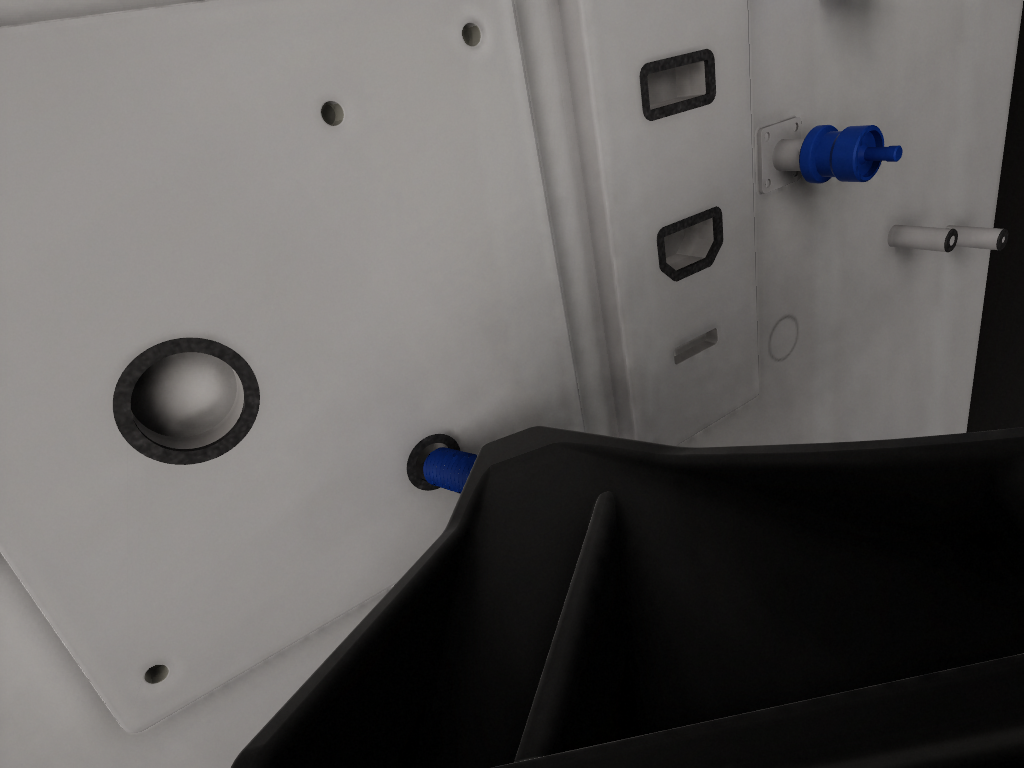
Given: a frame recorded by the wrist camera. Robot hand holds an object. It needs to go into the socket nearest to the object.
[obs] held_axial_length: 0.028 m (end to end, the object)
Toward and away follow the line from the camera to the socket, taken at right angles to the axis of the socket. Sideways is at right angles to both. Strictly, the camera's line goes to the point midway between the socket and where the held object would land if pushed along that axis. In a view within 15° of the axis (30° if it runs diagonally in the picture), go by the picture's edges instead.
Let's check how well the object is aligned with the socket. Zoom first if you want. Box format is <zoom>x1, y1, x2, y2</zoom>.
<zoom>390, 430, 490, 530</zoom>
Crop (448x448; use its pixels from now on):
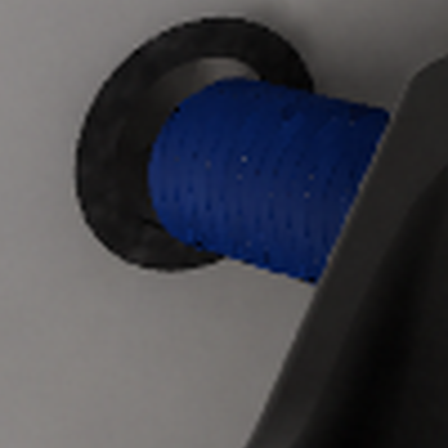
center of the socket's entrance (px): (199,145)
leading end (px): (222,162)
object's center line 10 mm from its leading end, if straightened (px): (327,247)
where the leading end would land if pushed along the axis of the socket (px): (198,143)
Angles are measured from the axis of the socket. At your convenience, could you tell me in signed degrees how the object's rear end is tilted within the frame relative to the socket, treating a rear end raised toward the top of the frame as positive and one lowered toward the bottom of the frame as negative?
+13°
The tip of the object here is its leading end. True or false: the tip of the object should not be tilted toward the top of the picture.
False
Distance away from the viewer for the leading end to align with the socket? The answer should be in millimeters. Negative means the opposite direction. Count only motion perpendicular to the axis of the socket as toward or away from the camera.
0.1
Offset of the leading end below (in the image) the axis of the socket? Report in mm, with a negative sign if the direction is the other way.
0.0
